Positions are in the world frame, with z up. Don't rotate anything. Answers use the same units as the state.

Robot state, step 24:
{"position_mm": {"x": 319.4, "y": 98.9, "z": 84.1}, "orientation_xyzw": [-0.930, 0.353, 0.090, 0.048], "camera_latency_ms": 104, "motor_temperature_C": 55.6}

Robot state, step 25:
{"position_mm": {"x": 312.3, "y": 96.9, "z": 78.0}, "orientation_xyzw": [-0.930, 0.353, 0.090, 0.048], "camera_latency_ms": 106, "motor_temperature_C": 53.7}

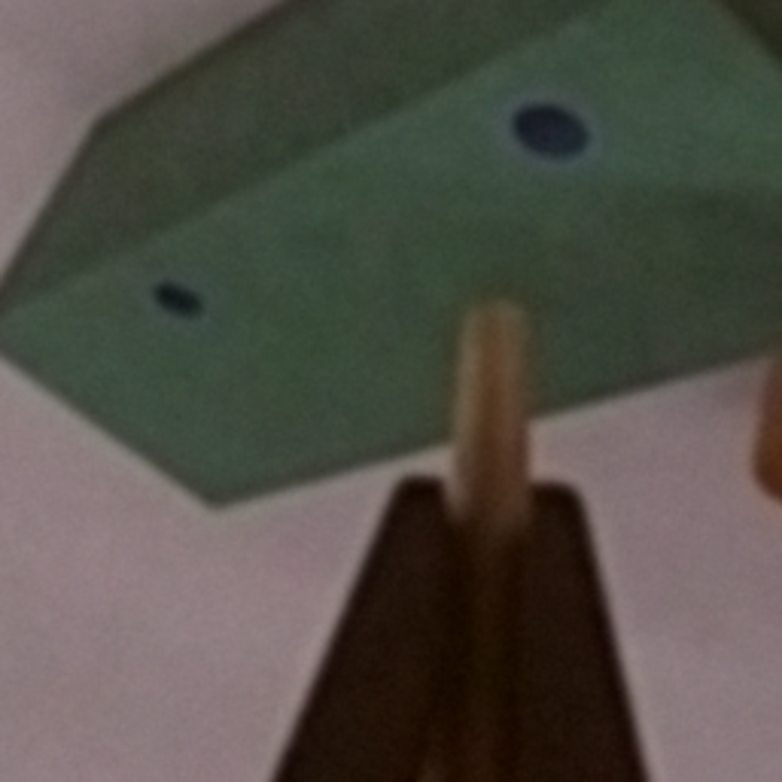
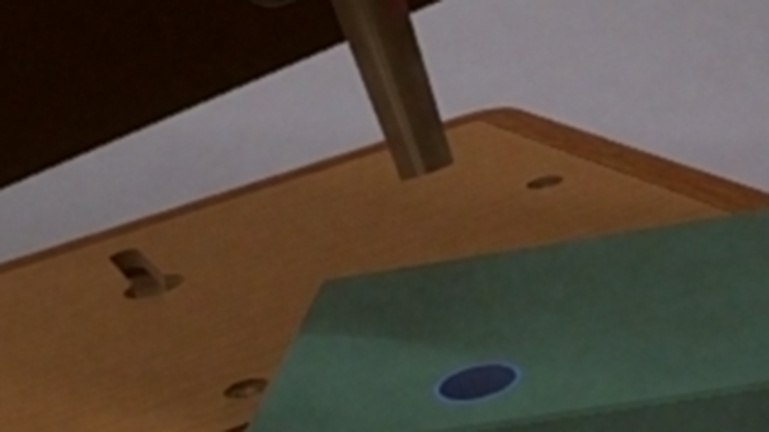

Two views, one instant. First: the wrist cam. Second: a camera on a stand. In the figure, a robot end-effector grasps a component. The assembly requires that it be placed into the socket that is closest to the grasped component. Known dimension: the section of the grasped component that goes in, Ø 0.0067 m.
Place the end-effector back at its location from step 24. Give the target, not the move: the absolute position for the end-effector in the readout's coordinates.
{"x": 319.4, "y": 98.9, "z": 84.1}
